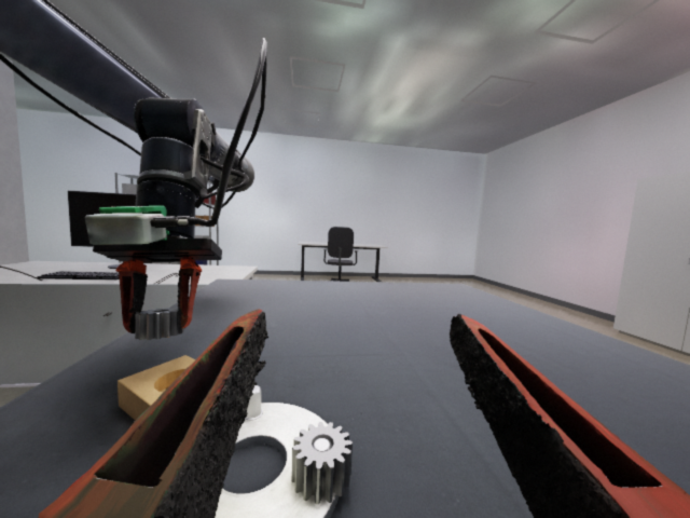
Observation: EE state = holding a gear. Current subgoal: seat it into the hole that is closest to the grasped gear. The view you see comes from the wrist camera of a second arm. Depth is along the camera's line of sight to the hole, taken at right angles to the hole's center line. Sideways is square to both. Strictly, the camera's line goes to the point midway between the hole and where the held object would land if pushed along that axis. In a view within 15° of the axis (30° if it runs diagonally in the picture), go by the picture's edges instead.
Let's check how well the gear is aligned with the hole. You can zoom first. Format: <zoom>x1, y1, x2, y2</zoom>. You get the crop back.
<zoom>60, 280, 220, 440</zoom>
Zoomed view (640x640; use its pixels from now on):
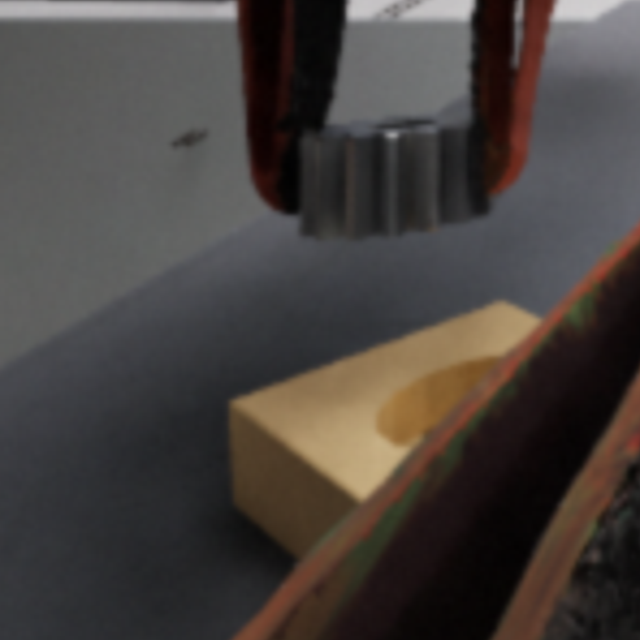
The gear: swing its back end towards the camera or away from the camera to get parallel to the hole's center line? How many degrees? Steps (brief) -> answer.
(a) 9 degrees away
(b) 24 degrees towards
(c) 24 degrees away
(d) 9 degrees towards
If it were straight, the gear would be seen about 70° from end-on
It's seen about 79° from end-on
Its back end leans 79 - 70 = 9° away from the camera, so its lower end points towards the camera
Final answer: d
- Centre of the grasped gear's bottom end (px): (401, 220)
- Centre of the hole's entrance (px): (480, 397)
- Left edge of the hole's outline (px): (374, 422)
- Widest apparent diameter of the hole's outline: 205 px
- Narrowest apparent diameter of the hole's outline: 82 px
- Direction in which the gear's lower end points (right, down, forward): [0.02, 1.00, -0.03]
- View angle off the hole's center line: 62 degrees
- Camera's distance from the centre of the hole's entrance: 34.0 cm
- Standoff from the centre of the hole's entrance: 38.0 mm
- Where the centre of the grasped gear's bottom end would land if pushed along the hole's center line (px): (405, 355)
